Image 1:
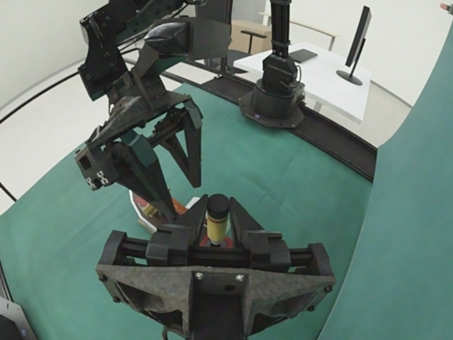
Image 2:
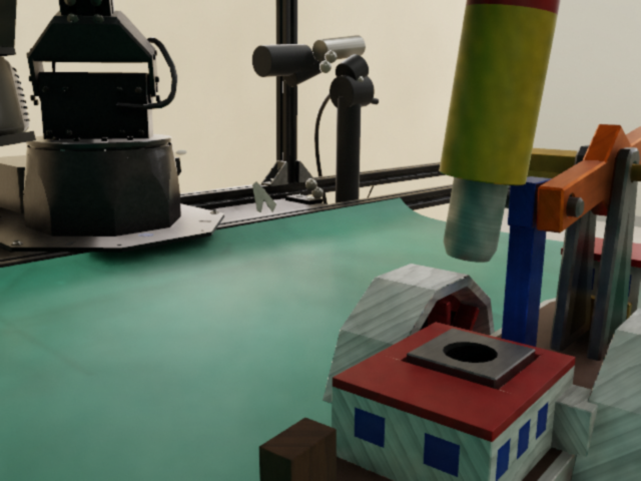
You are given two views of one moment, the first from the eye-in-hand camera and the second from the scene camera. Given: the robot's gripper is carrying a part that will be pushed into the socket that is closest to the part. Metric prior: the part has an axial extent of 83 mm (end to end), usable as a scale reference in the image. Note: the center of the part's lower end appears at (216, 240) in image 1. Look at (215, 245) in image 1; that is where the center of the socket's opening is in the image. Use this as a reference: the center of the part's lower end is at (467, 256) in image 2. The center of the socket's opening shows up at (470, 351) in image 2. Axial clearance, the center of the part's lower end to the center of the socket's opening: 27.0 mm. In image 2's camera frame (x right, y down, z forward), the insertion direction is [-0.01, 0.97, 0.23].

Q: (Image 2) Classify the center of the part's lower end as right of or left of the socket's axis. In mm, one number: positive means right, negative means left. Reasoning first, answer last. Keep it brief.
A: Leading end at (467, 256), socket at (470, 351)
Gap along the axis ≈ 27.0 mm
Pushed straight in, it lands at (462, 351)
Its miss has a component of 8.0 px left
Scale that way ≈ 3.75 px/mm
Offset = 8.0 / 3.75 = 2.1 mm
So: -2.1
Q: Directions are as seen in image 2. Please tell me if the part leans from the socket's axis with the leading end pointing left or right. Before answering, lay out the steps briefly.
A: Leading end at (467, 256)
50 mm back along its center line: (501, 62)
If it were straight, that would be at (480, 60)
The difference has a component of 22.1 px right
At about 4.15 px/mm, that's 22.1 / 4.15 = 5.3 mm
Its rear end leans asin(5.3 / 50) = 6° that way, so its leading end points left
So: Left
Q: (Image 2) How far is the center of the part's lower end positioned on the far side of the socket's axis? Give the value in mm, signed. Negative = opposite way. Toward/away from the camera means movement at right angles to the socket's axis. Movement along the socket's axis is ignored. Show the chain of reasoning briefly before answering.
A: Image 2: leading end at (467, 256), socket at (470, 351)
Image 1: leading end at (216, 240), socket at (215, 245)
Let g be the gap along the axis, d the offset away from image 2's camera, and s the offset to the right in image 2
s ≈ -2.1 mm
In image 2 it looks 24.9 mm out along the axis: 0.93 g + 0.37 d = 24.9
In image 1 it looks 0.4 mm across the axis (right is positive): -1.0 d + 0.04 s = 0.4
Solving: g = 27.0 mm, d = -0.5 mm
So: -0.5
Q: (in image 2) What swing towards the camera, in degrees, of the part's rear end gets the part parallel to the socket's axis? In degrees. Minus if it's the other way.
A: 2
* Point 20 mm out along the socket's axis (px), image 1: (216, 241)
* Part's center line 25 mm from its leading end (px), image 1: (216, 231)
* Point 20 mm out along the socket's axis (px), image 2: (474, 281)
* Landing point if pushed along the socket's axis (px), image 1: (215, 247)
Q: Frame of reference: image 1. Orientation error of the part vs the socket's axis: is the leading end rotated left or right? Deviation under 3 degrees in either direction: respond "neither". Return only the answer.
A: neither
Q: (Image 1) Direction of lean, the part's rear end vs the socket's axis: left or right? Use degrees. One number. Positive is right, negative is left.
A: -1
